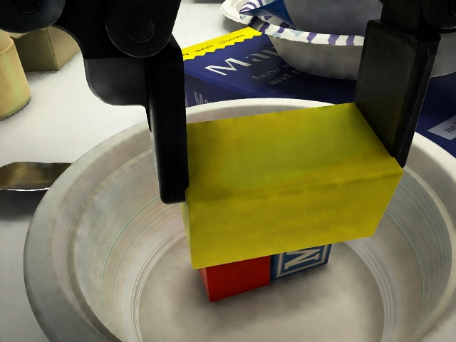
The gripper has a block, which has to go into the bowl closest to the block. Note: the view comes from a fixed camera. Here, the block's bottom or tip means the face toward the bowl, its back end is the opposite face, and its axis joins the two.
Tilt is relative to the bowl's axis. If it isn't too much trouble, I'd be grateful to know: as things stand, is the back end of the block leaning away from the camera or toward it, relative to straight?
Toward
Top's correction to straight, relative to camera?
13° away from the camera.
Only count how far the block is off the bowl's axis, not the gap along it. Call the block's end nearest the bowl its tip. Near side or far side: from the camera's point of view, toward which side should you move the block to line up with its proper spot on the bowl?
Far side
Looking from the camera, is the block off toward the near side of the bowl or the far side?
Near side
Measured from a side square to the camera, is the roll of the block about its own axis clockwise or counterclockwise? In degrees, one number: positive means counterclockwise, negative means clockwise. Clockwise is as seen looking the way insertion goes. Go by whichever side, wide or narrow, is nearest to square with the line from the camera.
25
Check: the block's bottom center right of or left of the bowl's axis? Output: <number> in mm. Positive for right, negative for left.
5.5
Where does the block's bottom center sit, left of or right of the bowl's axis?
right
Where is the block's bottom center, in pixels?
(271, 213)
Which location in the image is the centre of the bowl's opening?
(255, 192)
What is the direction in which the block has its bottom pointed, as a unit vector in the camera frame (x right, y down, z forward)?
[-0.03, 0.67, 0.74]
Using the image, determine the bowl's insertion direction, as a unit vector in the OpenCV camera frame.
[0.05, 0.82, 0.56]
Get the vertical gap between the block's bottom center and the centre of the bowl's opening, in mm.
5.9 mm
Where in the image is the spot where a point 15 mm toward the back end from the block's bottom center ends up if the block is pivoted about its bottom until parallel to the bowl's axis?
(272, 174)
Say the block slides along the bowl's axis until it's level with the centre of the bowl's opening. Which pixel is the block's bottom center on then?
(271, 228)
